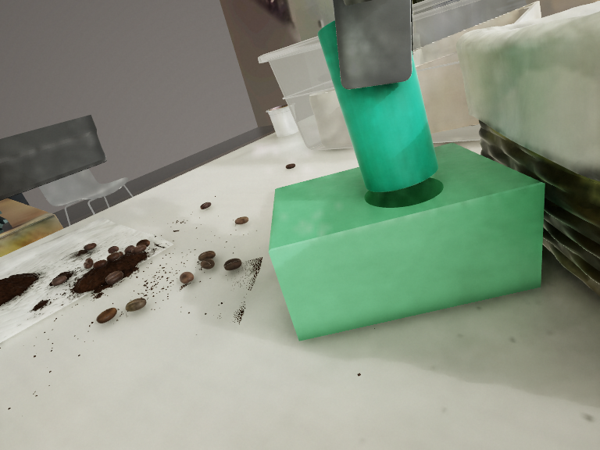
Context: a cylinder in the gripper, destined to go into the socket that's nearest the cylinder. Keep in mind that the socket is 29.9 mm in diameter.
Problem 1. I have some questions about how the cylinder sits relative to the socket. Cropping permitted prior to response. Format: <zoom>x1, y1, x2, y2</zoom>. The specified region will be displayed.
<zoom>300, 60, 510, 270</zoom>
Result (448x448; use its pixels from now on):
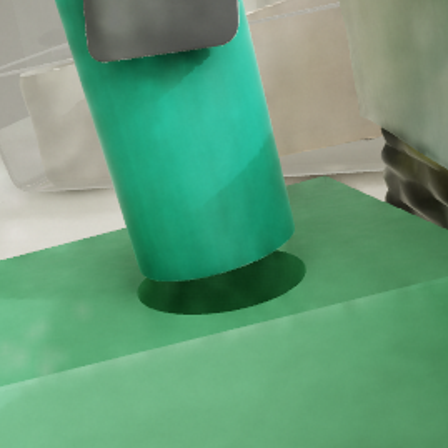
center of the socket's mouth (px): [218, 278]
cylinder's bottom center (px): [215, 249]
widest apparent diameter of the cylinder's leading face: 161 px
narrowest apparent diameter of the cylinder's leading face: 47 px
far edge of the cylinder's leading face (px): [212, 228]
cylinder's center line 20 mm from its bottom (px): [186, 146]
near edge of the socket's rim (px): [223, 312]
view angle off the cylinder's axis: 72°
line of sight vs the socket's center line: 68°
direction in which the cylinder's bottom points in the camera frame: [0.35, 0.87, 0.34]
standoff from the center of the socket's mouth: 3.9 mm
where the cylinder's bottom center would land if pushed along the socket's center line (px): [217, 268]
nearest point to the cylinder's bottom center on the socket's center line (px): [215, 259]

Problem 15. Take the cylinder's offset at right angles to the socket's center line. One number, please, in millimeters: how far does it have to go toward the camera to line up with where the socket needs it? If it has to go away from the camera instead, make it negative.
+5.1 mm

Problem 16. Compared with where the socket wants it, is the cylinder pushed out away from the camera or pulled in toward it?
Pushed out

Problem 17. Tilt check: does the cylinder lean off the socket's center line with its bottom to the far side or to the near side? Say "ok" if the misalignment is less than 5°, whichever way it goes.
ok

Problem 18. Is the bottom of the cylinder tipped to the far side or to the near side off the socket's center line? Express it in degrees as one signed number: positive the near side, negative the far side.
2

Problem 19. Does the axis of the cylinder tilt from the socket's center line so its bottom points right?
yes

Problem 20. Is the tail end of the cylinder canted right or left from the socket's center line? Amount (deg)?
left, 7°
